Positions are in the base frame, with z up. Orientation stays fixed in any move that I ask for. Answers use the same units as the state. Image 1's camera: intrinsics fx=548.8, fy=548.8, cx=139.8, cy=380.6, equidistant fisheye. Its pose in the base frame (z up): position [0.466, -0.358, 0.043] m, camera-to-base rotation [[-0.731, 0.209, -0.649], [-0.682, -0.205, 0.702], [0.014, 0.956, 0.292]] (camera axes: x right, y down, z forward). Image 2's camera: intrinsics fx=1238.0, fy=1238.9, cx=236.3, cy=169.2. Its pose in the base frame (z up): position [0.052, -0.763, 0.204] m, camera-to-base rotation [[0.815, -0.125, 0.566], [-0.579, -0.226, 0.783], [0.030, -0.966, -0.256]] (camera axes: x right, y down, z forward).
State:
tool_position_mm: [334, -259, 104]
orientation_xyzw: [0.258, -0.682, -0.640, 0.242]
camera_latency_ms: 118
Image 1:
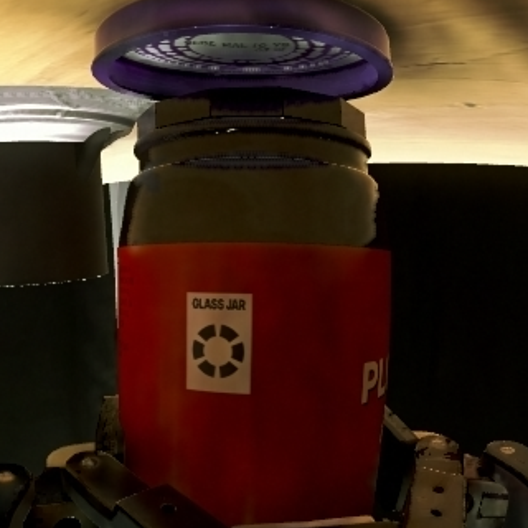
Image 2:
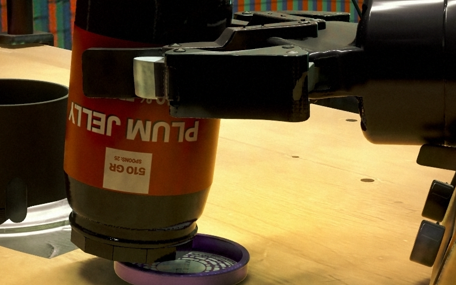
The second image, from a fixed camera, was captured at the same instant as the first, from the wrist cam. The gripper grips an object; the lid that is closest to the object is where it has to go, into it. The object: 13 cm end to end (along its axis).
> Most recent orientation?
[0.258, -0.682, -0.640, 0.242]
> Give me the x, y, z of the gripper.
[334, -259, 104]
